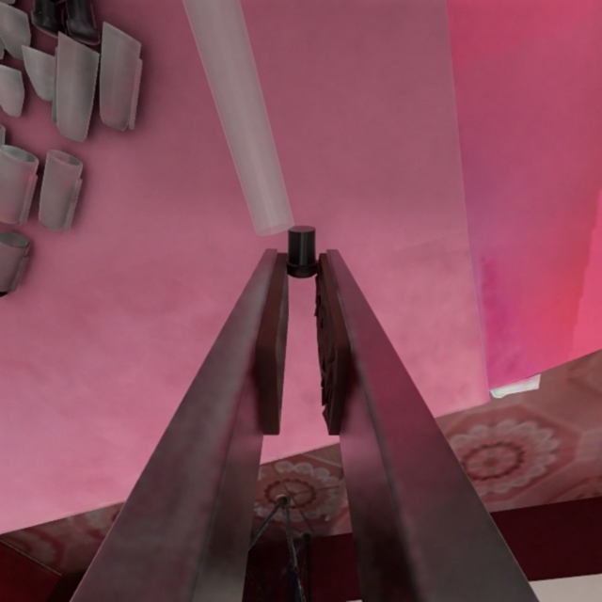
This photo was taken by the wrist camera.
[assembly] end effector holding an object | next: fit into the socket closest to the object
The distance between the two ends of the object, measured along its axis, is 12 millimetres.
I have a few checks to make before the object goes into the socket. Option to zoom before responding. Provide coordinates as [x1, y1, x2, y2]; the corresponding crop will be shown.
[190, 180, 340, 330]
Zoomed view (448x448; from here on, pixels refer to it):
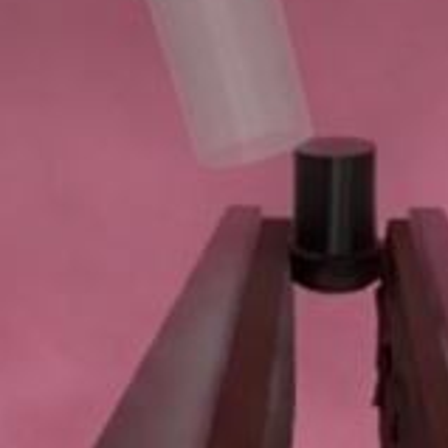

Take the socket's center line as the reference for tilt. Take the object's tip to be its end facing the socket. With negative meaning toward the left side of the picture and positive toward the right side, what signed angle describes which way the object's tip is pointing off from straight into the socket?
+13°

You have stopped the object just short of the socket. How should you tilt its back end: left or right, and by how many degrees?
Right, 13°
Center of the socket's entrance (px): (256, 147)
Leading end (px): (334, 145)
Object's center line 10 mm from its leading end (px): (335, 259)
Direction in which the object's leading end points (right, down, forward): [-0.01, -0.88, -0.48]
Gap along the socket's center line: 1.5 mm
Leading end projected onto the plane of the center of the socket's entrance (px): (330, 128)
